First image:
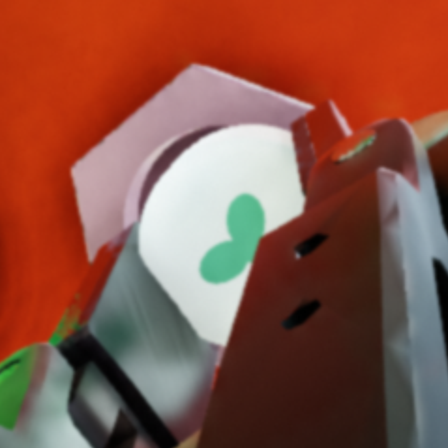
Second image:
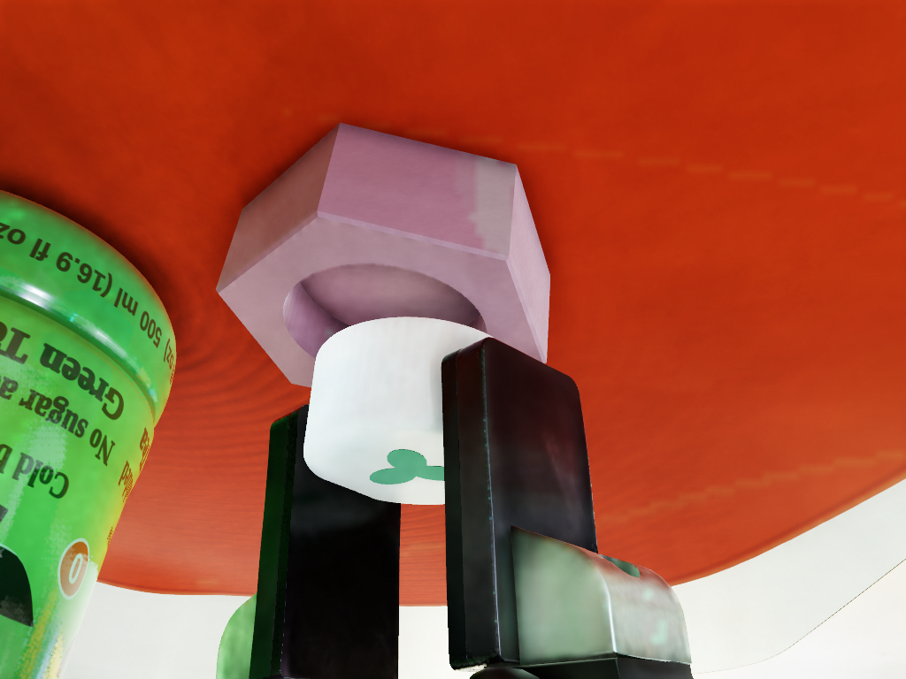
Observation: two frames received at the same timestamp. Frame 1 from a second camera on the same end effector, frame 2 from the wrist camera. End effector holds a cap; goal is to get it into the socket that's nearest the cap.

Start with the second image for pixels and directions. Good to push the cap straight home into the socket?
Not yet. Tilt the cap's rear end 4° left and 4° toward the camera, pivoting on its leading end. Move the cap 6.1 mm left and 3.3 mm away from the camera. Then guide it straight in.
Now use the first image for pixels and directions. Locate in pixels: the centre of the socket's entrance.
(219, 223)
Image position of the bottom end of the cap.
(254, 221)
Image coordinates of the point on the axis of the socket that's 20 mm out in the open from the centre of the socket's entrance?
(198, 243)
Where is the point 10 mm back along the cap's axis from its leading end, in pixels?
(249, 236)
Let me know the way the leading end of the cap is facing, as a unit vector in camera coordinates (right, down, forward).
[-0.01, -0.18, 0.98]
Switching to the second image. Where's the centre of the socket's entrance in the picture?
(385, 330)
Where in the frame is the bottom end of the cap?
(419, 367)
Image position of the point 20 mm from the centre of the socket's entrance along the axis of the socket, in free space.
(364, 443)
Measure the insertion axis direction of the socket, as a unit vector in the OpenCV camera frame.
[0.10, -0.82, 0.57]
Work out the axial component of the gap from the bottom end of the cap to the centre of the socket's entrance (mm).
8.0 mm
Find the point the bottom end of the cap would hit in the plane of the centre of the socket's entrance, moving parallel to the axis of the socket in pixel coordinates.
(425, 324)
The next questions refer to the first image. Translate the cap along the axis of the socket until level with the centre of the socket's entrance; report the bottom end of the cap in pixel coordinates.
(259, 214)
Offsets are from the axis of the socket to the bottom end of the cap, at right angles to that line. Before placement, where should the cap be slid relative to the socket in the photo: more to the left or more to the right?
It should be slid more to the left.
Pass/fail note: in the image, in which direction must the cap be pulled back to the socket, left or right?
Left
